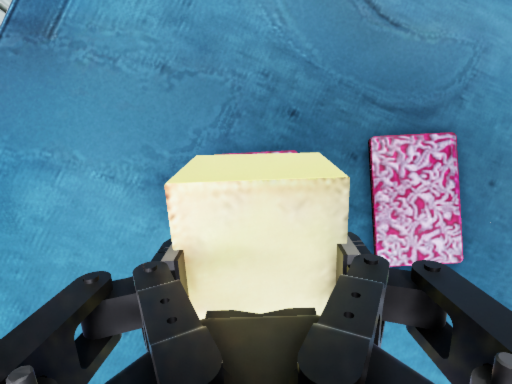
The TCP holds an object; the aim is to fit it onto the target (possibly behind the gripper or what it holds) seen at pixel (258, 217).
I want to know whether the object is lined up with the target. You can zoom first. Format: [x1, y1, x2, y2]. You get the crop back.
[120, 100, 370, 350]
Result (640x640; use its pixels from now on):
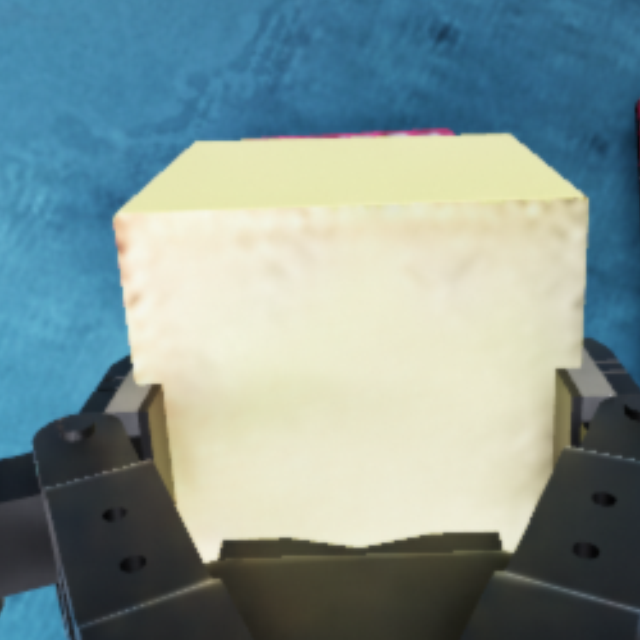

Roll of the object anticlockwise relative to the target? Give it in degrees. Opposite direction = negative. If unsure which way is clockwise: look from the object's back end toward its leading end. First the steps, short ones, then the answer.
Across its leading end, its midline runs from (208,297) to (510,284)
Matched to the target, that would run from (208,298) to (510,284)
So it's rolled about 0°
So: 0

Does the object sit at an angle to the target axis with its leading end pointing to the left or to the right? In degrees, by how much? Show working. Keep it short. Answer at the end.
Leading end at (359,291)
50 mm back along its center line: (363,386)
If it were straight, that would be at (364,309)
The difference has a component of 0.8 px to the left
At about 5.57 px/mm, that's 0.8 / 5.57 = 0.1 mm
Its back end leans asin(0.1 / 50) = 0° that way
So: 0 degrees

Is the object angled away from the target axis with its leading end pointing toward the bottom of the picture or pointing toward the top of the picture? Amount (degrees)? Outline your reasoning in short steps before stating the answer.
Leading end at (359,291)
50 mm back along its center line: (363,386)
If it were straight, that would be at (364,309)
The difference has a component of 79.1 px toward the bottom of the picture
At about 5.58 px/mm, that's 79.1 / 5.58 = 14.2 mm
Its back end leans asin(14.2 / 50) = 16° that way, so its leading end points toward the top of the picture
So: 16 degrees up

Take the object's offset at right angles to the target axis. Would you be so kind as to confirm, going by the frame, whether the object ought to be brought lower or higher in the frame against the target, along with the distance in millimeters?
Lower, 3.9 mm

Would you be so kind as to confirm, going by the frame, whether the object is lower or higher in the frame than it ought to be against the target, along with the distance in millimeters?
Higher, 3.9 mm

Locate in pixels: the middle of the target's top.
(354,301)

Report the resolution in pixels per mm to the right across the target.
3.8

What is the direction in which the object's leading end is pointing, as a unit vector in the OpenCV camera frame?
[0.00, -0.28, 0.96]

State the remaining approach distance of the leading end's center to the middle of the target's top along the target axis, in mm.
Hard to tell from nearly end-on: roughly 11 to 33 mm. A side view would help.

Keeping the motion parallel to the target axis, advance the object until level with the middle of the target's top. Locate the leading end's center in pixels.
(357,287)
